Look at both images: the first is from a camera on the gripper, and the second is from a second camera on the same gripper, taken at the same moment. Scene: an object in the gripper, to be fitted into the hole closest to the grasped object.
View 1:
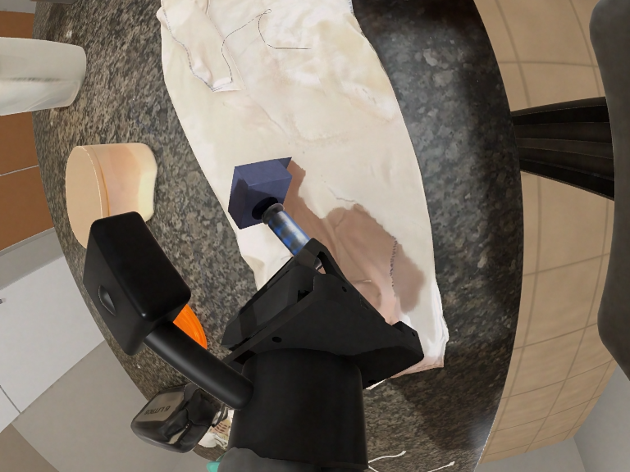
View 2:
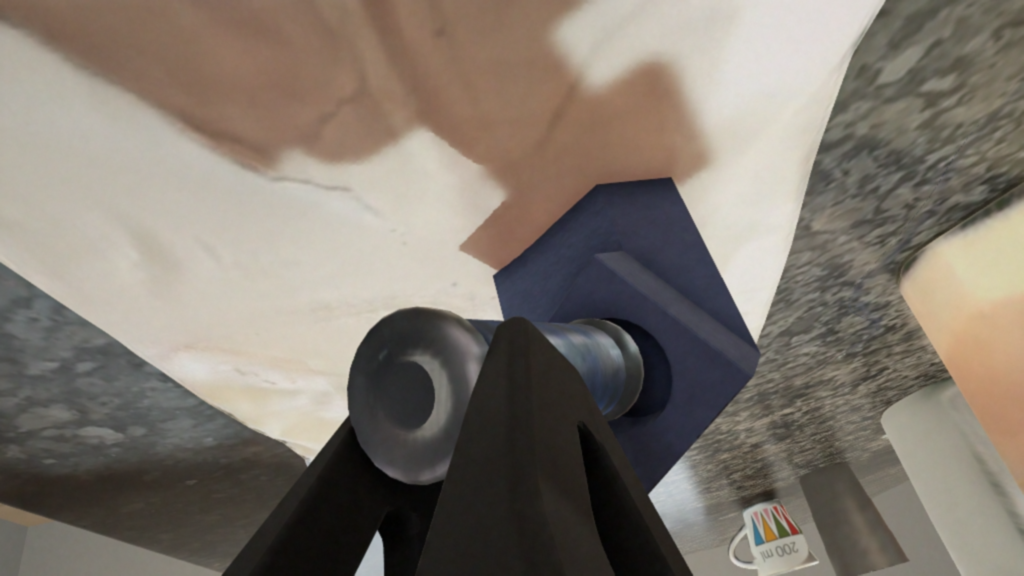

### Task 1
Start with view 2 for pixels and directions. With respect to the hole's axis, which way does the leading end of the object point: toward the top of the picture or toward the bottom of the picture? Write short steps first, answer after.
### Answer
Leading end at [595, 370]
50 mm back along its center line: [449, 389]
If it were straight, that would be at [470, 454]
The difference has a component of 59.4 px toward the top of the picture
At about 7.76 px/mm, that's 59.4 / 7.76 = 7.7 mm
Its rear end leans asin(7.7 / 50) = 9° that way, so its leading end points toward the bottom of the picture
Answer: down
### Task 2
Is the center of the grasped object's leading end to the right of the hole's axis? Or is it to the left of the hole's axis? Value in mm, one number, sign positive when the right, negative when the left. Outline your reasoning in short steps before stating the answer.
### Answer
Leading end at [595, 370], hole at [612, 375]
Gap along the axis ≈ 4.8 mm
Pushed straight in, it lands at [602, 365]
Its miss has a component of 10.2 px to the left
Scale that way ≈ 4.71 px/mm
Offset = 10.2 / 4.71 = 2.2 mm
Answer: -2.2
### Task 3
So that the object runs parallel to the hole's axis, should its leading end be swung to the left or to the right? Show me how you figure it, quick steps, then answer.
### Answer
Leading end at [595, 370]
50 mm back along its center line: [449, 389]
If it were straight, that would be at [470, 454]
The difference has a component of 23.6 px to the left
At about 6.94 px/mm, that's 23.6 / 6.94 = 3.4 mm
Its rear end leans asin(3.4 / 50) = 4° that way, so its leading end points to the right
Answer: left
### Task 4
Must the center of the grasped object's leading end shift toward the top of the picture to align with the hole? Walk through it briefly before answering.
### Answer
Leading end at [595, 370], hole at [612, 375]
Gap along the axis ≈ 4.8 mm
Pushed straight in, it lands at [602, 365]
Its miss has a component of 9.7 px toward the top of the picture
Scale that way ≈ 4.75 px/mm
Offset = 9.7 / 4.75 = 2.0 mm
Answer: no
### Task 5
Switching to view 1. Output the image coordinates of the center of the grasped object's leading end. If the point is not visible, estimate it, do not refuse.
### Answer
[271, 212]
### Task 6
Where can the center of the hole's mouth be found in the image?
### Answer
[265, 208]
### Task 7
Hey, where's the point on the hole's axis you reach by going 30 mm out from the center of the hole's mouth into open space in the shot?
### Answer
[285, 235]
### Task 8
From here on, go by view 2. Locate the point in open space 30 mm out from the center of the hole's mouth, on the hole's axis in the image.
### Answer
[559, 416]
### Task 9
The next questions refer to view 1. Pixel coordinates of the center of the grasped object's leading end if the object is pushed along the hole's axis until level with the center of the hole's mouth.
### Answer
[268, 208]
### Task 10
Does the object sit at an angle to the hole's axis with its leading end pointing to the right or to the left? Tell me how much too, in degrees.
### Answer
4° left
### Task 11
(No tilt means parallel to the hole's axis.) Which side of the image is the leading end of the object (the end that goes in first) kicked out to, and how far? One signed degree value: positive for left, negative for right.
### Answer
4°
